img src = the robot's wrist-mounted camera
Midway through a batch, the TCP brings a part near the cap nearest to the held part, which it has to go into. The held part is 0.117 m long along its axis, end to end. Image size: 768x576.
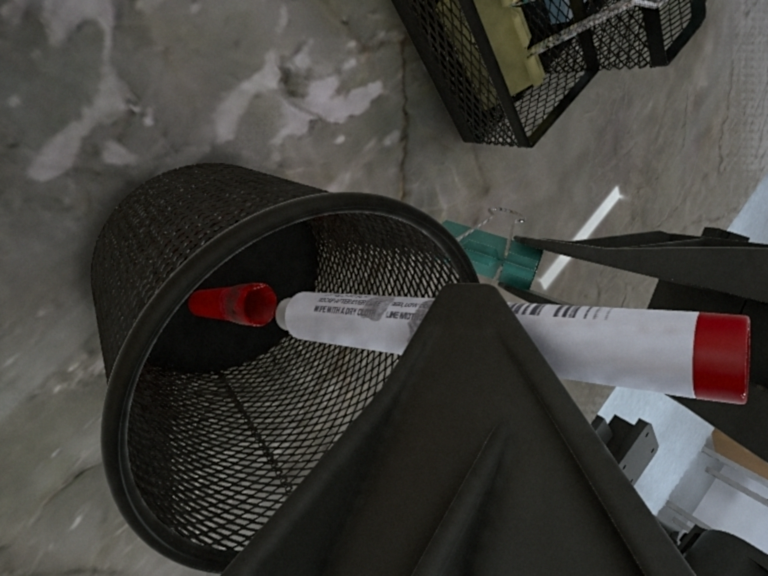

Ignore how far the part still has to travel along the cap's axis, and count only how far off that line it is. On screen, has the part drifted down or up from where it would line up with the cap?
Down

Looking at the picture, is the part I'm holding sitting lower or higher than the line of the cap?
lower

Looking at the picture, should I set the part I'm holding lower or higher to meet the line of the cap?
higher

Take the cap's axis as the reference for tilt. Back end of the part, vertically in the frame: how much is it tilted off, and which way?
2.1°, down

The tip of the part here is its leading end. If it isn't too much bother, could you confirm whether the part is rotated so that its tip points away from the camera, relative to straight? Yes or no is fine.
Yes

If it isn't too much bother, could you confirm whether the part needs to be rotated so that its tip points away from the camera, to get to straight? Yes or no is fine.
No

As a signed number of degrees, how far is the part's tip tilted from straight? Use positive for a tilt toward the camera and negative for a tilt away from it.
-5.2°
